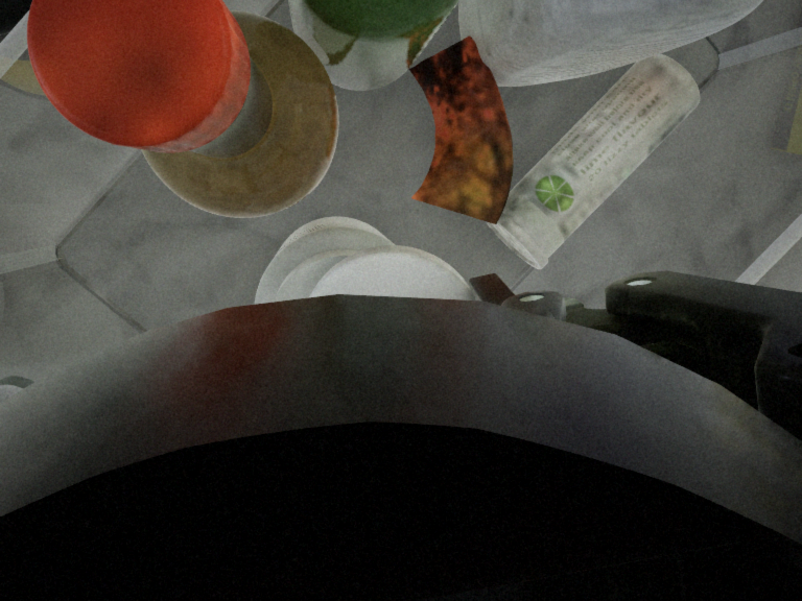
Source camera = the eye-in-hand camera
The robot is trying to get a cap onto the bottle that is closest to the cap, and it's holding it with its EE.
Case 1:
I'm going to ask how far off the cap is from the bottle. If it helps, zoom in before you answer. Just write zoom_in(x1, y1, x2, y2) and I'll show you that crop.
zoom_in(210, 150, 620, 560)
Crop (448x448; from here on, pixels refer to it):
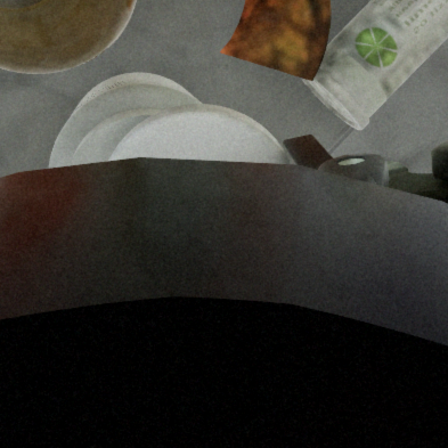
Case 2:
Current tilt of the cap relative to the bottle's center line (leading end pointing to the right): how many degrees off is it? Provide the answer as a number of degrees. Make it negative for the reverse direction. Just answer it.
6
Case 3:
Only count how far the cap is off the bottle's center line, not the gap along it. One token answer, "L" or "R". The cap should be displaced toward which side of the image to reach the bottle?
L
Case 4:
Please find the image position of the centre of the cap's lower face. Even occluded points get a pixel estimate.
[199, 201]
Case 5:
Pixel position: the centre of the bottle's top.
[147, 198]
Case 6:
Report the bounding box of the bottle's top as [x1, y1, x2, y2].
[62, 115, 230, 278]
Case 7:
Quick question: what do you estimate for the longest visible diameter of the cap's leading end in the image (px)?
197 px
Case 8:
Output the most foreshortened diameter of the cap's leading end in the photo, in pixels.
189 px
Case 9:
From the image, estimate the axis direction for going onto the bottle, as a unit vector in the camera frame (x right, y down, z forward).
[-0.11, -0.17, 0.98]
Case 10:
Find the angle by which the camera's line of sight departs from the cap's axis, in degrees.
14°
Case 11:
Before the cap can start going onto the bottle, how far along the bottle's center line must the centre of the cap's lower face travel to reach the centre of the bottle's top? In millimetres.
Can't tell exactly when looking along the axis: about 0 to 9 mm. A side view would help.
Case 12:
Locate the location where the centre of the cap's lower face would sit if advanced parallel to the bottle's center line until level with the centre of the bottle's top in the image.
[197, 197]
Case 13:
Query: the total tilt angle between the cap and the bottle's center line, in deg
6°
